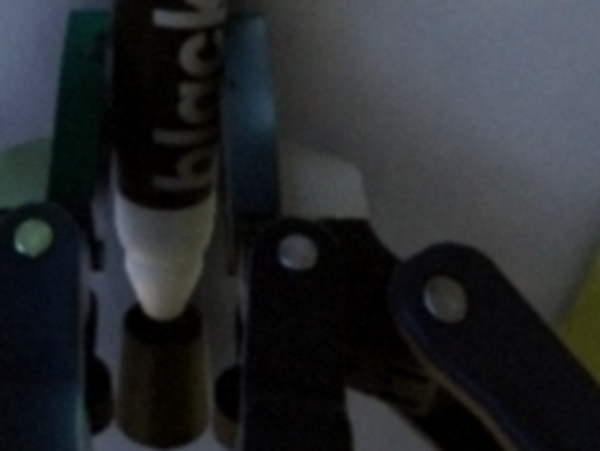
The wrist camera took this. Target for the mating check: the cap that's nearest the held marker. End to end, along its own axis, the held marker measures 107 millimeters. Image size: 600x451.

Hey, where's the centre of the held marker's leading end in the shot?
[163, 305]
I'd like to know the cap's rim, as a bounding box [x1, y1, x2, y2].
[125, 298, 201, 347]
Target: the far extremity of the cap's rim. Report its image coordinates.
[163, 298]
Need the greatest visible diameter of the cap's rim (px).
76 px
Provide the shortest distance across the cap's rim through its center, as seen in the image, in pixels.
49 px
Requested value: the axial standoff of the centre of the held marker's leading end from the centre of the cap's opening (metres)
0.0027 m
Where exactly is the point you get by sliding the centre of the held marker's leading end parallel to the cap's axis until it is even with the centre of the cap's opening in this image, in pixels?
[162, 316]
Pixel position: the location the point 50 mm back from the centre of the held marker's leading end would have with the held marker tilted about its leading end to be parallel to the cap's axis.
[165, 64]
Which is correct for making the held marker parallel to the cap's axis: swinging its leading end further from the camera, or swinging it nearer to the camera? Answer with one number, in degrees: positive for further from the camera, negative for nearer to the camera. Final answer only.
-4
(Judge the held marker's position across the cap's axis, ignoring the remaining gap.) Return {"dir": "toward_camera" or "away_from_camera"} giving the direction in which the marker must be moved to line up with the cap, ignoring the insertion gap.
{"dir": "toward_camera"}
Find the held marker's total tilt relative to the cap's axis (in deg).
4°
